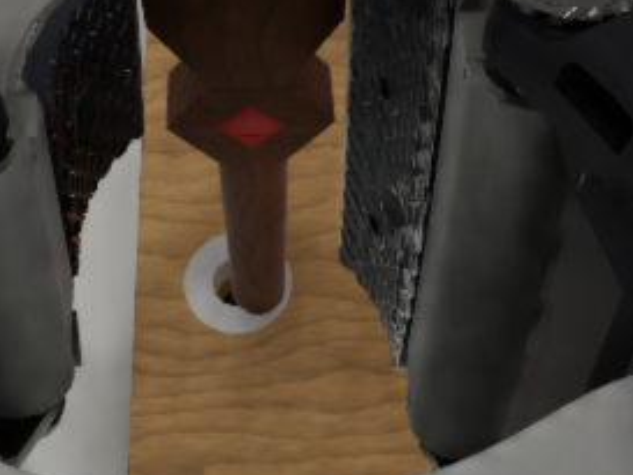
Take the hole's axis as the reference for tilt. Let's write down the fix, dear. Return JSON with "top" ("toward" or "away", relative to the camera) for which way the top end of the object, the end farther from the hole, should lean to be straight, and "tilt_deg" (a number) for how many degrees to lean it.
{"top": "toward", "tilt_deg": 6}

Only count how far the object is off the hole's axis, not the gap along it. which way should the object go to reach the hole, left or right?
left

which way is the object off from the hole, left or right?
right

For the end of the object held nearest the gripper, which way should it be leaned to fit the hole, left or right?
left

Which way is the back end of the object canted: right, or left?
It's canted right.

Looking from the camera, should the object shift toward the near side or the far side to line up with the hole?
Far side

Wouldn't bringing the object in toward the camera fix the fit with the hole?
No

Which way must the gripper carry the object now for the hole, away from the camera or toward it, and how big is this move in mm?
Away from the camera, 6.3 mm.
